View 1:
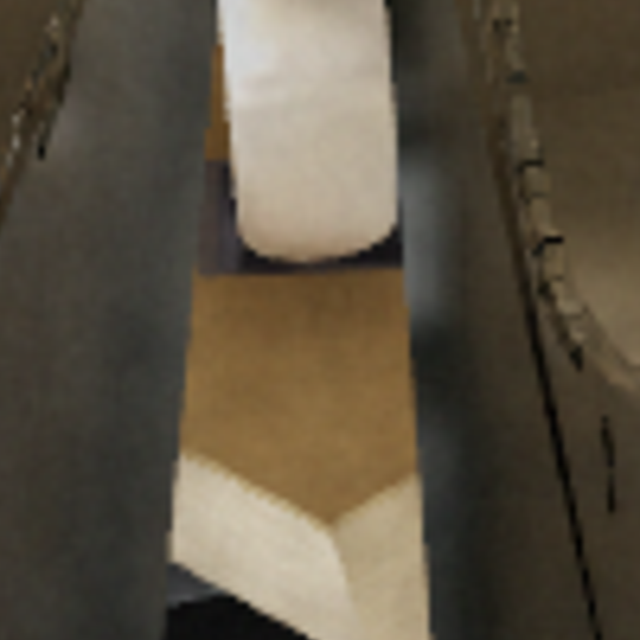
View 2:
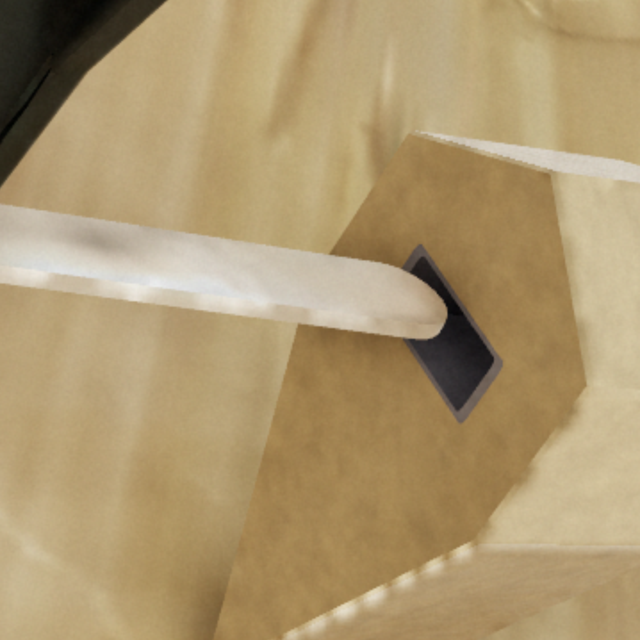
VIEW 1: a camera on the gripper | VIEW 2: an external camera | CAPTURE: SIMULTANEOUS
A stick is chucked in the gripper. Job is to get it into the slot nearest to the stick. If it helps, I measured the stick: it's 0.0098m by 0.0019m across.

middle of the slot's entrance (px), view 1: [329, 212]
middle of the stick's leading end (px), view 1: [317, 247]
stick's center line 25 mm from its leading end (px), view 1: [310, 62]
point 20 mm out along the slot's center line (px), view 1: [291, 76]
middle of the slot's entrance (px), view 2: [440, 332]
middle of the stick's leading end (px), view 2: [438, 306]
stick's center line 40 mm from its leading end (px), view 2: [74, 253]
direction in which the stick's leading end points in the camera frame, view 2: [0.77, 0.12, 0.62]
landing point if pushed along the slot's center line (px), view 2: [461, 308]
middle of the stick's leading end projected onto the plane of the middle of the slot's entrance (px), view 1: [322, 266]
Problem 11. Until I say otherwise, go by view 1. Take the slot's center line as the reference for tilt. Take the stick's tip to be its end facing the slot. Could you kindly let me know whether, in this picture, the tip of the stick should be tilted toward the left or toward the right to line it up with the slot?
The tip should be tilted toward the right.
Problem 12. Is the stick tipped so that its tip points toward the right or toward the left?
Its tip points toward the left.
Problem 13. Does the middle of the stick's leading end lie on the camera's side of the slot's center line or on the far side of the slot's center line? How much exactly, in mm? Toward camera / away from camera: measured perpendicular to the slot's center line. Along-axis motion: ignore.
camera's side, 3.4 mm
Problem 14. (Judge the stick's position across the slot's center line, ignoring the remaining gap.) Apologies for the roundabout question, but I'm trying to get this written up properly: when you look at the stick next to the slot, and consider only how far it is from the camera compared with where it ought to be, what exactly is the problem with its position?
It's too close to the camera
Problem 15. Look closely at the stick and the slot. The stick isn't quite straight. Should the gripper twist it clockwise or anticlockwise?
clockwise
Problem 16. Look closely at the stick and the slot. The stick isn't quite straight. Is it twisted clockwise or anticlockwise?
anticlockwise
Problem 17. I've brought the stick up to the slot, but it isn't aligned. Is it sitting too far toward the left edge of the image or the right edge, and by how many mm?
The left edge, 1.4 mm
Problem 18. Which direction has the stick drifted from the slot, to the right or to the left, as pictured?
It has drifted to the left.
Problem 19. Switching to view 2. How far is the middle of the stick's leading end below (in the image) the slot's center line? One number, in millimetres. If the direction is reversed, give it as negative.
-2.5
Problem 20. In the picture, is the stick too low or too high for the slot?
It's too high in the picture.
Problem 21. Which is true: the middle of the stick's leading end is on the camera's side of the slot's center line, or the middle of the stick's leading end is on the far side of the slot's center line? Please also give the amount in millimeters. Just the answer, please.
camera's side, 2.7 mm
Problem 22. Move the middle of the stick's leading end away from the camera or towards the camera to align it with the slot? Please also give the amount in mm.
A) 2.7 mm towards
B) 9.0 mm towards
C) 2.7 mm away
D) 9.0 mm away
C
